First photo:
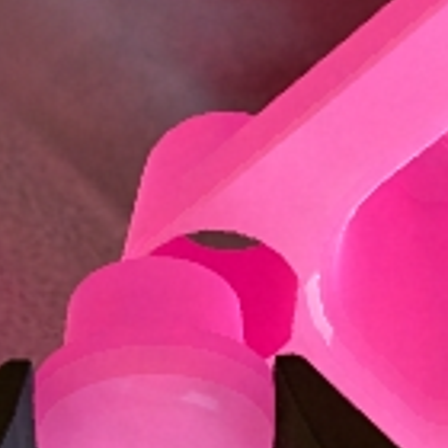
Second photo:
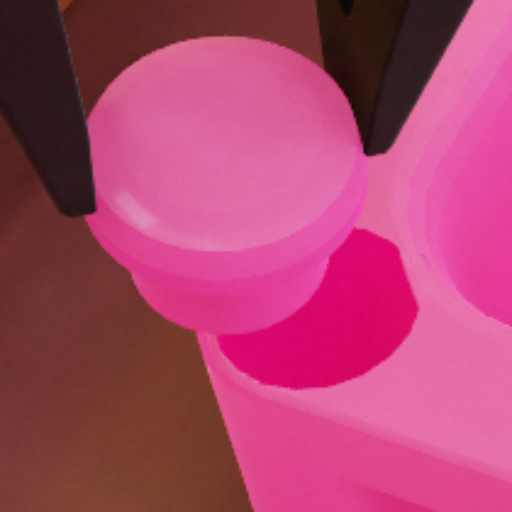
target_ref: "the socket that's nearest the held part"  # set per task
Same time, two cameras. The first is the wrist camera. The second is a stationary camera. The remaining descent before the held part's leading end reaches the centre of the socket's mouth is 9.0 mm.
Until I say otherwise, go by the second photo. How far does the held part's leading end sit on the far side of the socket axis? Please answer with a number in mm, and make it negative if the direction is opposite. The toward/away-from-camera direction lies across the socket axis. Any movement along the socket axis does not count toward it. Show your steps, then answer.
The second photo: leading end at (229, 247), socket at (317, 304)
The first photo: leading end at (154, 316), socket at (217, 303)
Let g be the gap along the axis, d the offset away from the second photo's camera, and s the offset to the right in the second photo
s ≈ -7.8 mm
In the second photo it looks 8.3 mm out along the axis: 0.65 g + 0.76 d + 0.02 s = 8.3
In the first photo it looks 2.5 mm out along the axis: 0.6 g - 0.8 d + 0.01 s = 2.5
Solving: g = 8.9 mm, d = 3.5 mm
Answer: 3.5

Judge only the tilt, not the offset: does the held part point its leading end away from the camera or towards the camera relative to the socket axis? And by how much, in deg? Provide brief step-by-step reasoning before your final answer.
If it were straight, the held part would be seen about 44° from end-on
It's seen about 33° from end-on
Its tail end leans 44 - 33 = 11° towards the camera, so its leading end points away from the camera
Answer: 11 deg away

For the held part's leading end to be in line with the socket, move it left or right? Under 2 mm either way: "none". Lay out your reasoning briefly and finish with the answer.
Leading end at (229, 247), socket at (317, 304)
Gap along the axis ≈ 9.0 mm
Pushed straight in, it lands at (244, 299)
Its miss has a component of 69.5 px left
Scale that way ≈ 8.87 px/mm
Offset = 69.5 / 8.87 = 7.8 mm
Answer: Right

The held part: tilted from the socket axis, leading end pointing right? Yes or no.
No
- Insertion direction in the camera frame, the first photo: [0.09, -0.44, 0.89]
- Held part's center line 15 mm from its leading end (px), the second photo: (224, 167)
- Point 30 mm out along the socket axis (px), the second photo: (272, 113)
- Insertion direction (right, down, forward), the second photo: [0.09, 0.71, 0.70]
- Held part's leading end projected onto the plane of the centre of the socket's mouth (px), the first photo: (161, 276)

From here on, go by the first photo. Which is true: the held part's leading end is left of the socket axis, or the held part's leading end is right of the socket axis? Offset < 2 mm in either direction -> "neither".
Left

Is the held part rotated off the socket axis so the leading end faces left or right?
Left

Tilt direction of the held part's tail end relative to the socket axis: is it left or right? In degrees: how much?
7 deg right
